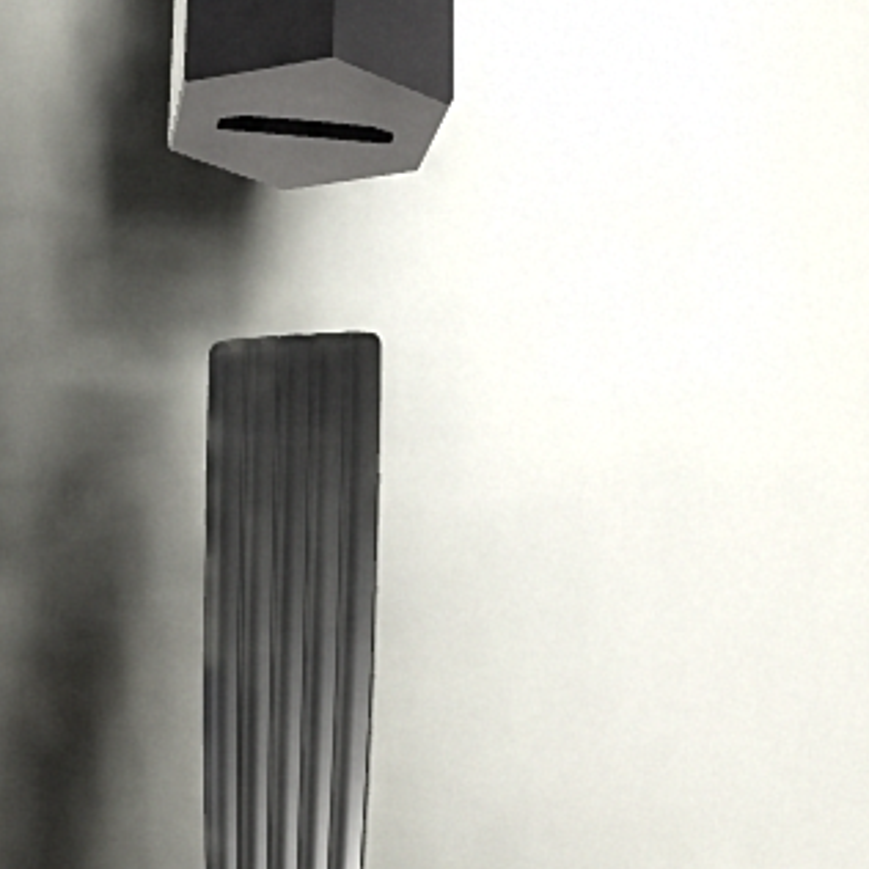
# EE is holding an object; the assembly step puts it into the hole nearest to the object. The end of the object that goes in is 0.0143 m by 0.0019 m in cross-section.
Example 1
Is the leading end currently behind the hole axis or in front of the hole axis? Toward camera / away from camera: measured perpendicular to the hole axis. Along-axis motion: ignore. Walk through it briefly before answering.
Leading end at [295, 335], hole at [306, 128]
Gap along the axis ≈ 21.7 mm
Pushed straight in, it lands at [300, 94]
Its miss has a component of 34.3 px toward the viewer
Scale that way ≈ 5.34 px/mm
Offset = 34.3 / 5.34 = 6.4 mm
Answer: in front

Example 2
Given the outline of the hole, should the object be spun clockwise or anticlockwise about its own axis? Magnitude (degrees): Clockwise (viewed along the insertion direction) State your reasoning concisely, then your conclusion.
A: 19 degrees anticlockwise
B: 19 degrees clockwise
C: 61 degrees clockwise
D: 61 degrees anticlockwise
Across its leading end, its midline runs from [210, 340] to [381, 330]
Matched to the hole, that would run from [208, 328] to [380, 341]
So it's rolled about 19° anticlockwise
Answer: B

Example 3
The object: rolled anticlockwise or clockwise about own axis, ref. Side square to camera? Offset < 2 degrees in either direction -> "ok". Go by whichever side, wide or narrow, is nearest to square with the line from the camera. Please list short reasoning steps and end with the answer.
Across its leading end, its midline runs from [210, 340] to [381, 330]
Square to the camera, that would run from [208, 333] to [382, 336]
So it's rolled about 11° anticlockwise
Answer: anticlockwise

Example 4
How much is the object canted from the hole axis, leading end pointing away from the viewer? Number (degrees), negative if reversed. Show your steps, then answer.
Leading end at [295, 335]
30 mm back along its center line: [288, 695]
If it were straight, that would be at [286, 698]
The difference has a component of 2.9 px toward the viewer
At about 2.3 px/mm, that's 2.9 / 2.3 = 1.3 mm
Its back end leans asin(1.3 / 30) = 2° that way, so its leading end points away from the viewer
Answer: +2

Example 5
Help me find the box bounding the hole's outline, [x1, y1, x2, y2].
[216, 115, 394, 143]

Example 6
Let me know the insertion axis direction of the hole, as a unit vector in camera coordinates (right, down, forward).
[0.03, -0.96, 0.27]

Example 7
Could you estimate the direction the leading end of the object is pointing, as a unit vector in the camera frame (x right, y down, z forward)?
[0.03, -0.95, 0.31]

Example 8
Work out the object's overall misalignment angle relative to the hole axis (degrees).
2
